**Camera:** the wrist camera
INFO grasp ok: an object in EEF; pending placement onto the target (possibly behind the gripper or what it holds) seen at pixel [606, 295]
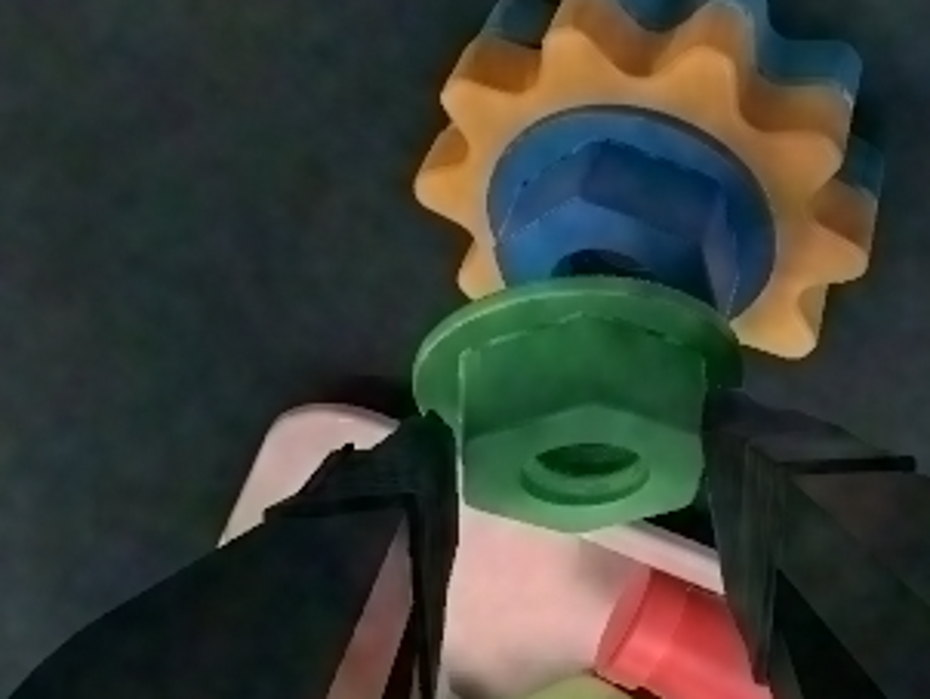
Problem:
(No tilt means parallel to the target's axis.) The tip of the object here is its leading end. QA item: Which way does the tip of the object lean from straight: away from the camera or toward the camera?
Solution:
The tip leans 6° toward the camera.
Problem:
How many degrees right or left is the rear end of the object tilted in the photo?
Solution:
20° right.
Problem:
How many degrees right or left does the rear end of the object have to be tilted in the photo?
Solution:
20° left.
